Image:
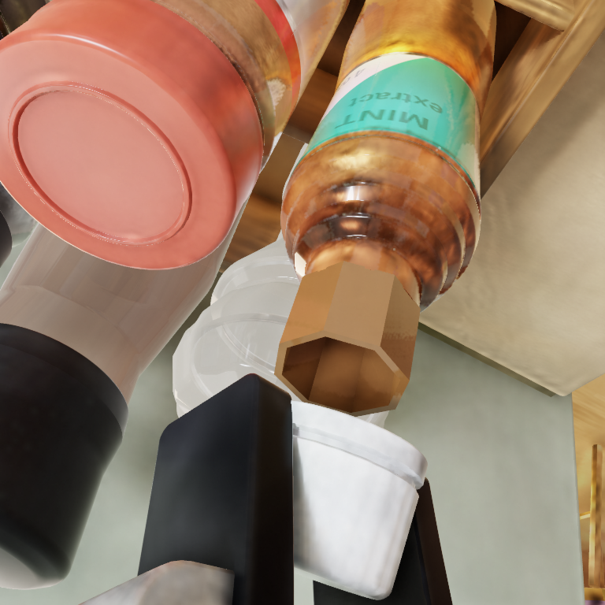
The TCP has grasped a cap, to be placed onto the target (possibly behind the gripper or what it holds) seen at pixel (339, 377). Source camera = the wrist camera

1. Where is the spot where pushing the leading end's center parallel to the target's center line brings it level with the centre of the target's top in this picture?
(349, 373)
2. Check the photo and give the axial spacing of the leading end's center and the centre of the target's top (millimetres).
12.5 mm
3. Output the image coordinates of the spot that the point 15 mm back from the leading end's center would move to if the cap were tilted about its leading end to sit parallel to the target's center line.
(312, 528)
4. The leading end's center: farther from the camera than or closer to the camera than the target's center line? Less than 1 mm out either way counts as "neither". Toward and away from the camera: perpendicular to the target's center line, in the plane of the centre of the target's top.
Closer
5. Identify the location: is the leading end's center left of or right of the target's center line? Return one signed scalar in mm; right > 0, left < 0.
+1.6
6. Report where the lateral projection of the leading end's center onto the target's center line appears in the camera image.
(323, 439)
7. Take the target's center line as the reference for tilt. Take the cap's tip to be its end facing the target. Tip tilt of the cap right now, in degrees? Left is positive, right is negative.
-3°
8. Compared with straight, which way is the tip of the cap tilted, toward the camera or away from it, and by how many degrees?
Toward the camera, 16°
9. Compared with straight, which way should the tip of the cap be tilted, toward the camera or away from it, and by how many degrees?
Away from the camera, 16°
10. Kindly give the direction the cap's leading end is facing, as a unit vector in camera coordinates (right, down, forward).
[0.31, -0.85, 0.42]
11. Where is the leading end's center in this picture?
(334, 436)
